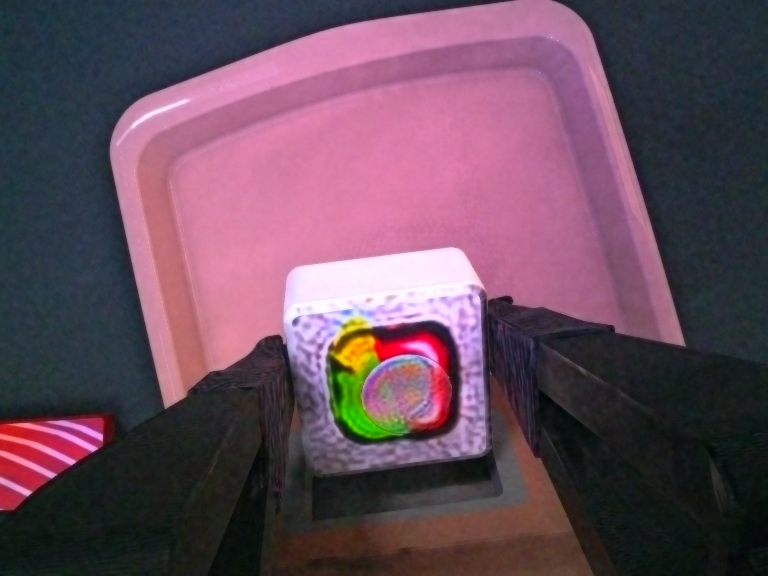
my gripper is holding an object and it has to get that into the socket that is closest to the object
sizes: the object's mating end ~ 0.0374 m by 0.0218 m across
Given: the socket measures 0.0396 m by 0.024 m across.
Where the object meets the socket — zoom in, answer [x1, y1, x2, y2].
[140, 126, 590, 576]
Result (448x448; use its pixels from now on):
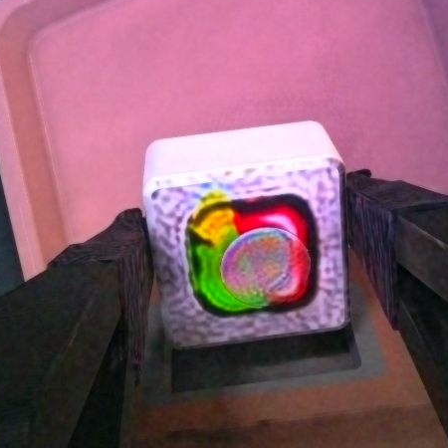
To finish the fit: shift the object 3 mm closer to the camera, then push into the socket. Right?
No. Tilt the object's tail end 9.8° closer to the camera, pivoting on its leading end. Then make that move, and push it straight in.
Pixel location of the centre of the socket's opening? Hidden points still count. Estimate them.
[258, 338]
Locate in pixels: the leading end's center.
[255, 315]
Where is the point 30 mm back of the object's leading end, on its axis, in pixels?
[243, 184]
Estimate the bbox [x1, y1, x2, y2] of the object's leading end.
[170, 280, 350, 355]
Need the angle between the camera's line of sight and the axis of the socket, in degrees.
46.0°
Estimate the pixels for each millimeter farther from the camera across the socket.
3.4
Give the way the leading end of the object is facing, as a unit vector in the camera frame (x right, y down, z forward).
[0.09, 0.93, 0.36]
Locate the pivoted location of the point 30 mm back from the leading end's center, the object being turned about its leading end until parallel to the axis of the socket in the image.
[242, 197]
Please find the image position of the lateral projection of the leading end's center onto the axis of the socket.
[257, 326]
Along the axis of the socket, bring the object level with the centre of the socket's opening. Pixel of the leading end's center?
[257, 327]
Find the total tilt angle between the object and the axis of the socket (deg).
9.8°
